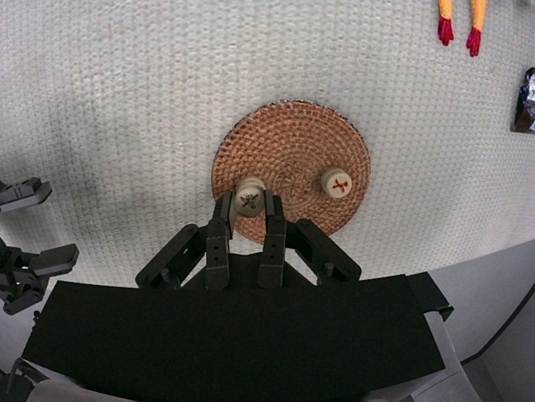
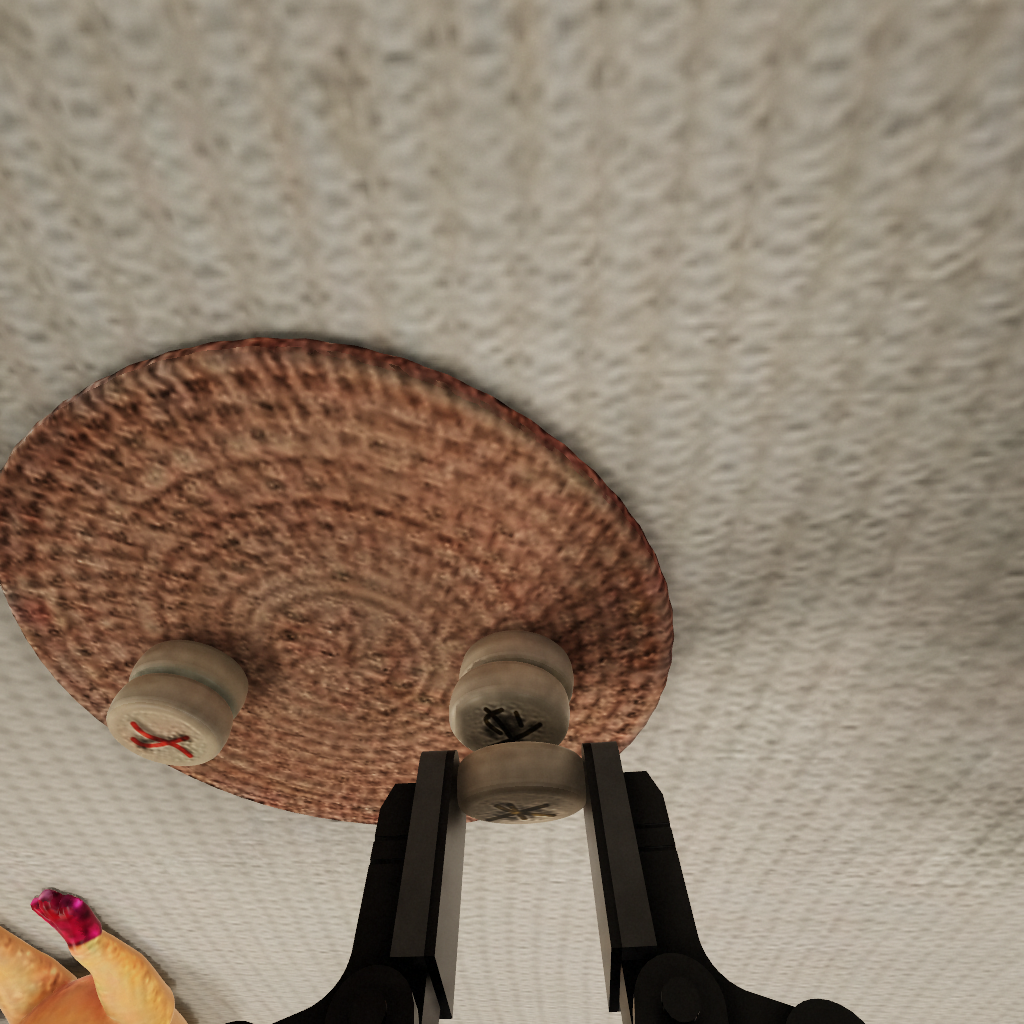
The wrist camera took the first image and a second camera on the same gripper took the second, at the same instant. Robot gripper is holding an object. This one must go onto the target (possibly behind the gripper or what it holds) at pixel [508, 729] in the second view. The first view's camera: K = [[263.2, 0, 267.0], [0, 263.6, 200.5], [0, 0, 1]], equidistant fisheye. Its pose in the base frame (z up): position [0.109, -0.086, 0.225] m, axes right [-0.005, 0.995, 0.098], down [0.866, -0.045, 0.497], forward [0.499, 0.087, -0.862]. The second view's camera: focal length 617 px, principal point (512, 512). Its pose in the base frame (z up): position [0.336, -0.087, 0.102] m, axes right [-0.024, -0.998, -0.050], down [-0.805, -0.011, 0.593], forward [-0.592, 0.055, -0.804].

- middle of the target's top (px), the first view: (252, 197)
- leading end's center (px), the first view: (249, 200)
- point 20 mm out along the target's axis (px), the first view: (253, 209)
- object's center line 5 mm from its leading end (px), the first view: (249, 202)
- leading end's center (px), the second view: (521, 762)
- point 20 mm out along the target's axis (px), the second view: (502, 823)
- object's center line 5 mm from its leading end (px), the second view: (521, 787)
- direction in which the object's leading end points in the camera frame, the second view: [-0.02, -0.76, 0.65]
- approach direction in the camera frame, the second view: [0.05, -0.59, 0.80]
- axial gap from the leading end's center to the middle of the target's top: 0.71 cm
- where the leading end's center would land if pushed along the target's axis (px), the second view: (522, 731)
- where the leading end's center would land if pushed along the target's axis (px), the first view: (249, 196)

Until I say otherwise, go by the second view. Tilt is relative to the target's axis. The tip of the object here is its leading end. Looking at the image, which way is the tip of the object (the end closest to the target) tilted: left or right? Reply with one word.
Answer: left

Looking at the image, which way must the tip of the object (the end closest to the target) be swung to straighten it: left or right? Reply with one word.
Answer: right

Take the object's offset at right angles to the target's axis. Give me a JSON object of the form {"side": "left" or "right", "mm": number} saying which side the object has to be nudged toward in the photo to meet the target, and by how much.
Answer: {"side": "left", "mm": 3.0}

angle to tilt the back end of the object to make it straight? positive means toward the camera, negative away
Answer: +13°

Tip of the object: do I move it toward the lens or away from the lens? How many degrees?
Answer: Away from the lens, 13°
